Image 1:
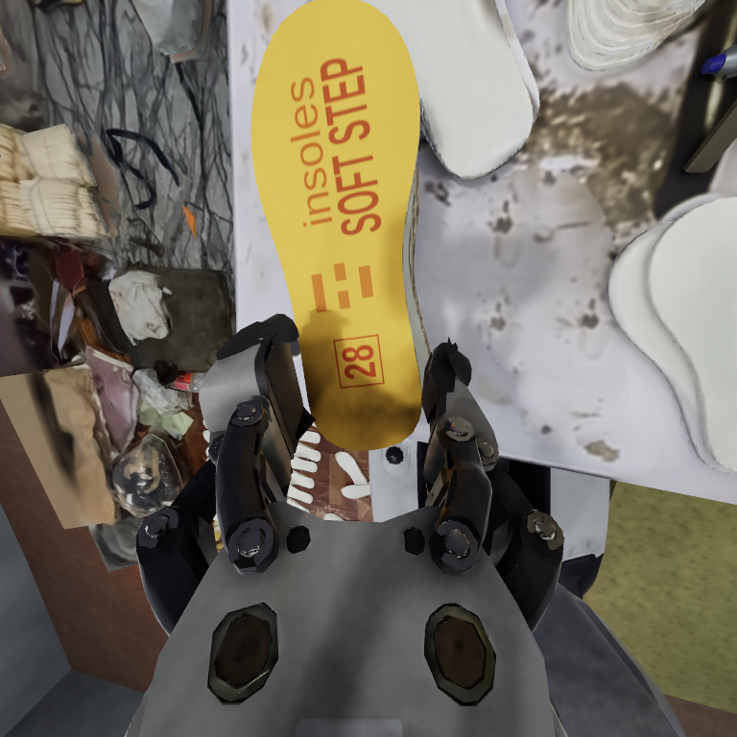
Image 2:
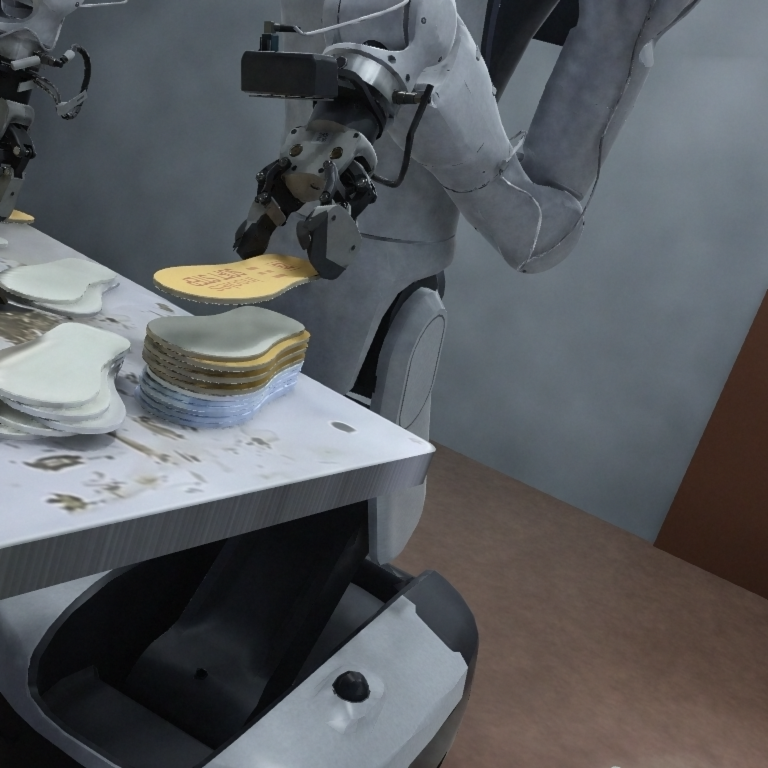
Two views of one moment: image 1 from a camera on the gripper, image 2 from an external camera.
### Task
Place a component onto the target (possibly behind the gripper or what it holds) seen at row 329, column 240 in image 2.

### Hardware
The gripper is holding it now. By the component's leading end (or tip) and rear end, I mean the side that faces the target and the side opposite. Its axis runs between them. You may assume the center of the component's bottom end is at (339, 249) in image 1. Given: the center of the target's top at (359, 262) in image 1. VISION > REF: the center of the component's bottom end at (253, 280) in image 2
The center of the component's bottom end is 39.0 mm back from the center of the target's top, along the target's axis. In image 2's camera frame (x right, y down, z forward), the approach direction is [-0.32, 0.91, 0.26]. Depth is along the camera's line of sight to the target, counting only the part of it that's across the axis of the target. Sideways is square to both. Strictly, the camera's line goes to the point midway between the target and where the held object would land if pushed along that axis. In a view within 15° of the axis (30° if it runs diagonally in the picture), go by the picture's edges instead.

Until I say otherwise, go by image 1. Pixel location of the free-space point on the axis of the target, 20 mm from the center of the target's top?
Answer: (350, 257)
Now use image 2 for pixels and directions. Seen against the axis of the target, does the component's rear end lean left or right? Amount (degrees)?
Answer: Left, 7°
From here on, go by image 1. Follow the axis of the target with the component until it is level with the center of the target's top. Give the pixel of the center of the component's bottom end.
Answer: (360, 261)
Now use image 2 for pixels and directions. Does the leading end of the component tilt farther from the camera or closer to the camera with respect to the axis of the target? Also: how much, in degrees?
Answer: Farther, 2°
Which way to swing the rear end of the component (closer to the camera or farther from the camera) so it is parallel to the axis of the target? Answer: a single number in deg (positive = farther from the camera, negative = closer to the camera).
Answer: +2
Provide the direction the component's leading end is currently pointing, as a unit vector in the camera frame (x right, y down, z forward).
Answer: [-0.20, 0.93, 0.30]
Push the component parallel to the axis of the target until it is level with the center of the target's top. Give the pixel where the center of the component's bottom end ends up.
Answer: (238, 329)
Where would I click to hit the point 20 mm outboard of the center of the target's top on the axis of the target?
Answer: (247, 305)
